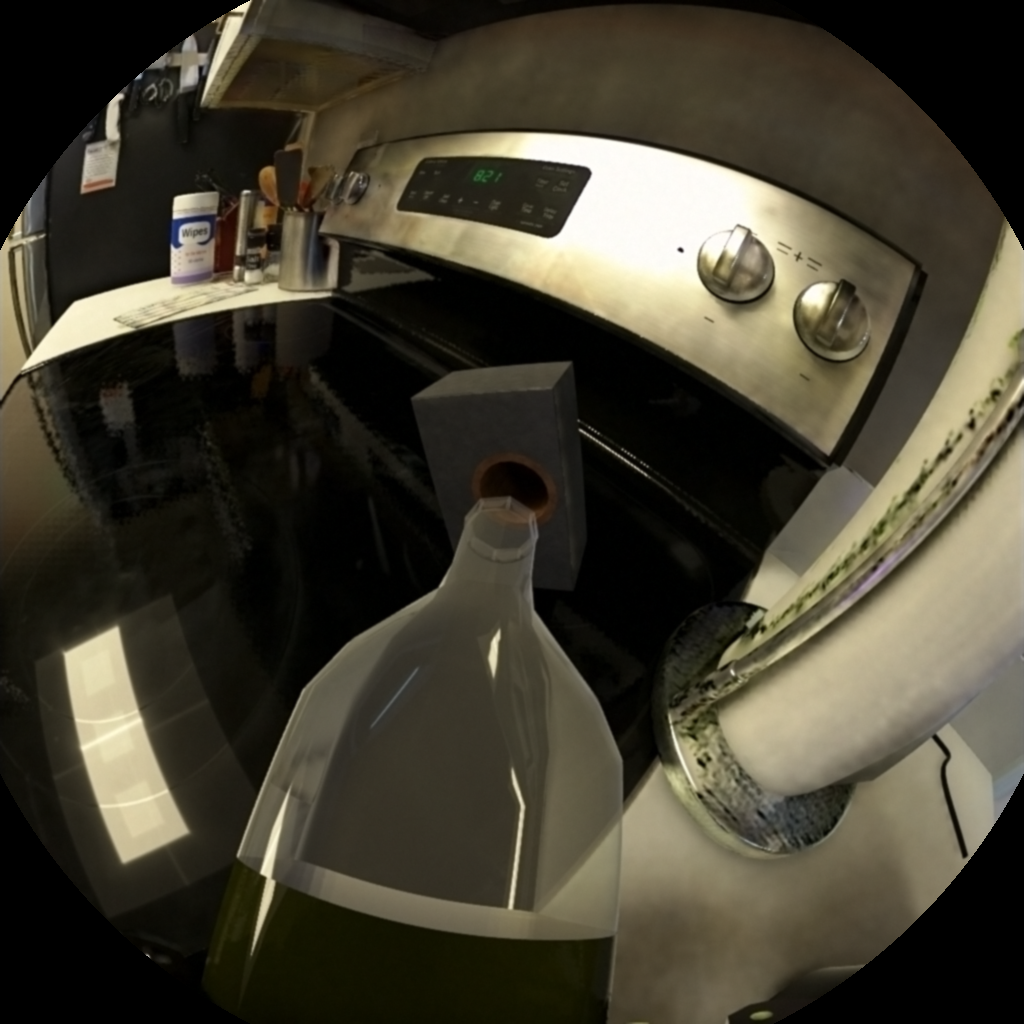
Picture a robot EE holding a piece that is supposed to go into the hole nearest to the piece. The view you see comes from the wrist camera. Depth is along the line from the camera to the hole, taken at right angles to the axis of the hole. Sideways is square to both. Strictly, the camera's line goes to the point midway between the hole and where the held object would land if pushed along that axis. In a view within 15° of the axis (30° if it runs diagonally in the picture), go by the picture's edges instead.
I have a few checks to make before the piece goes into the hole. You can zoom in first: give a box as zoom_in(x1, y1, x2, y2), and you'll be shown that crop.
zoom_in(250, 330, 780, 860)
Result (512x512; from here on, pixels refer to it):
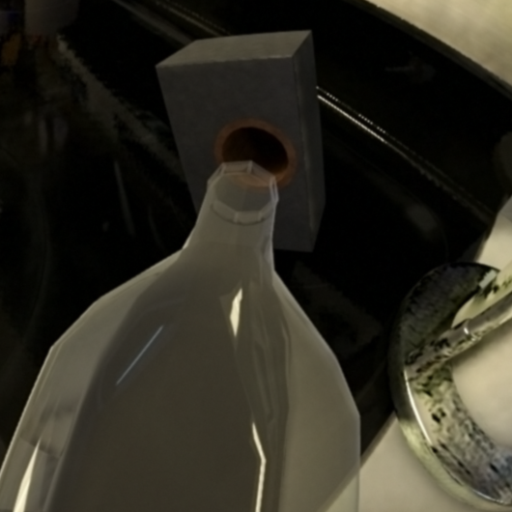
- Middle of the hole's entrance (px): (254,157)
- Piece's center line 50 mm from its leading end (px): (217,308)
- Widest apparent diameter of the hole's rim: 69 px
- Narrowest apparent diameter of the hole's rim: 55 px
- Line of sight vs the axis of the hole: 36.4°
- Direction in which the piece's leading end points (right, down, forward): [0.12, -0.60, 0.79]
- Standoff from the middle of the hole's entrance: 34 mm
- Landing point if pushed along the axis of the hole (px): (268,143)
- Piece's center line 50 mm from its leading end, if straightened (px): (183,298)
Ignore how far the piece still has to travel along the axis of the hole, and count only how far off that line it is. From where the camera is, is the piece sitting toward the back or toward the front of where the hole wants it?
front
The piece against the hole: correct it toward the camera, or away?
away
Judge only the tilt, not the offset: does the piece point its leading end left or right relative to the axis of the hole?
Left
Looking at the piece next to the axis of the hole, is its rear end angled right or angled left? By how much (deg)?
Right, 10.4°
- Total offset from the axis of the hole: 11 mm
